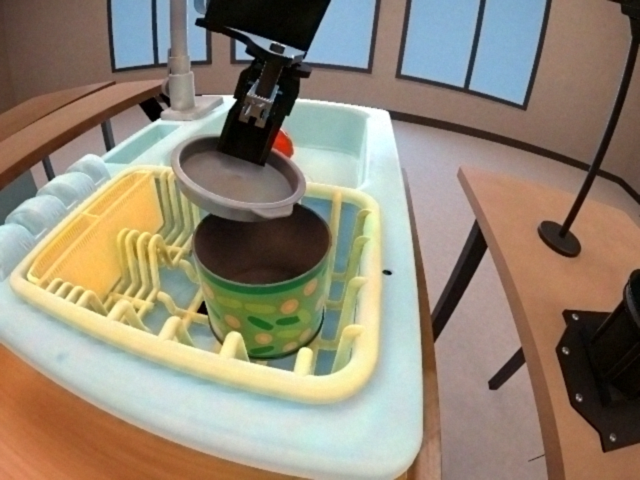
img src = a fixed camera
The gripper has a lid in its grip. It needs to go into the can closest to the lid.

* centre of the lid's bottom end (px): (235, 182)
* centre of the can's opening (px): (261, 234)
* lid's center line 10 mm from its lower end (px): (240, 165)
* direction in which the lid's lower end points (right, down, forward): [-0.37, 0.72, 0.58]
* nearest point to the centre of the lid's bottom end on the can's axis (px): (260, 208)
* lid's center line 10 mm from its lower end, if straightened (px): (234, 164)
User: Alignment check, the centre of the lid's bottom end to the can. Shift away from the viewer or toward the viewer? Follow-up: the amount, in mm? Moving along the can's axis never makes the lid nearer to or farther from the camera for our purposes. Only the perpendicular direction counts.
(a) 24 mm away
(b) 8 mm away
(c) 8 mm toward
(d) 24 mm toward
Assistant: d
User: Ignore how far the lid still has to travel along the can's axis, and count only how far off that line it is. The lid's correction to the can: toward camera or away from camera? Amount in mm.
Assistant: Toward camera, 24 mm.
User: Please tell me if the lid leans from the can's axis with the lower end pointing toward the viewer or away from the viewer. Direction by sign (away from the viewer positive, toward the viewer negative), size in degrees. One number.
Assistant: 4
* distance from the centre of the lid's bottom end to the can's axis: 26 mm
